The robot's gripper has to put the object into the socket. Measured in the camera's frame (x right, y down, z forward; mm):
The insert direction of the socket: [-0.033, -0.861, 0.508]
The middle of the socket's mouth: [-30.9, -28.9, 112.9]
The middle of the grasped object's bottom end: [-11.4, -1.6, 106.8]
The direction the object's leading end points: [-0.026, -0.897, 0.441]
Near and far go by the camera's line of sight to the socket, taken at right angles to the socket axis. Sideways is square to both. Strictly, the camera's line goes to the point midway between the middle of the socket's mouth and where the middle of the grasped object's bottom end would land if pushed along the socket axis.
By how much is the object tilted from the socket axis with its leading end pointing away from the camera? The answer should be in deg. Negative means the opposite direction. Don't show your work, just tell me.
-4

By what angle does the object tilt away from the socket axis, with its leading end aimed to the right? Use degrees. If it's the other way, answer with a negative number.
-1

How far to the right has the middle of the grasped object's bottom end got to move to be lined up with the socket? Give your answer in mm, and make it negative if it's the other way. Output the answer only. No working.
-20.0

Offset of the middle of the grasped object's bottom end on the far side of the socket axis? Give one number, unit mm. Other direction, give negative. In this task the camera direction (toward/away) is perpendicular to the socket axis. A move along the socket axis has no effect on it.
4.5
